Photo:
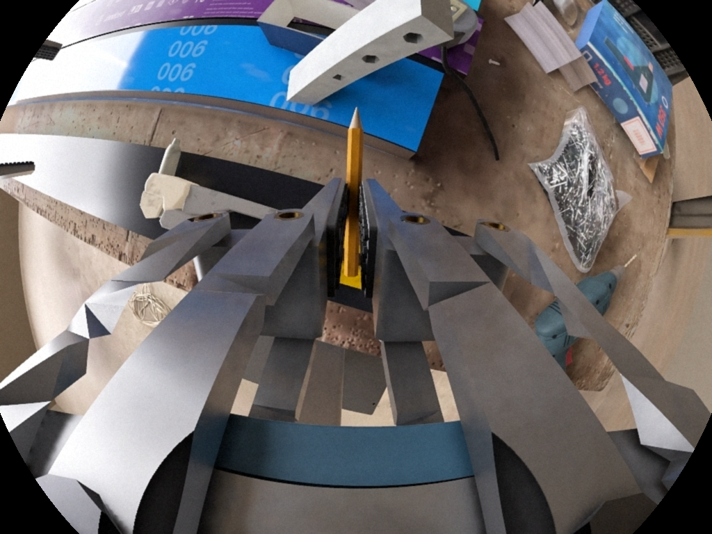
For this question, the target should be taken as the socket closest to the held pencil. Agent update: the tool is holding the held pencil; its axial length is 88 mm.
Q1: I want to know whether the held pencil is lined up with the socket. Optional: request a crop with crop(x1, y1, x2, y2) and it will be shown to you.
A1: crop(260, 0, 450, 190)
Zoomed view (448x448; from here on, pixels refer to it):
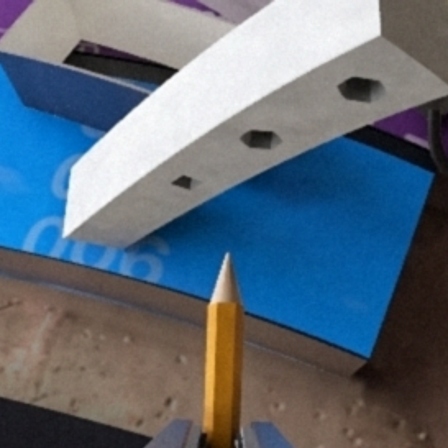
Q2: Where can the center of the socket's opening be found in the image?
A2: (261, 139)
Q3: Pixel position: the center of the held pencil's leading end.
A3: (228, 252)
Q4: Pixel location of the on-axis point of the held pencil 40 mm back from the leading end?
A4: (221, 434)
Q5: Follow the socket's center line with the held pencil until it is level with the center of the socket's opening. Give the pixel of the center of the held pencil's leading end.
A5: (236, 118)
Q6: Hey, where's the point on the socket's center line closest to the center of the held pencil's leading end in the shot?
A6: (254, 268)
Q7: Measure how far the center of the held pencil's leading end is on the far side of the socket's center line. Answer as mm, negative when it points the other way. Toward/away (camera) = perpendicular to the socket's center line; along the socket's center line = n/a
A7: -9.6
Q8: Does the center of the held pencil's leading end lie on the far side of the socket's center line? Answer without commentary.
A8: no
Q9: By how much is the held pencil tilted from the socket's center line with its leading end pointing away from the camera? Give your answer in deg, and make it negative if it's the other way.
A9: -5
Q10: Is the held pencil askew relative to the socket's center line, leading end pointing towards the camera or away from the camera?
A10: towards
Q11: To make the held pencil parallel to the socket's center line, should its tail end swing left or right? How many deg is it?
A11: left, 1°
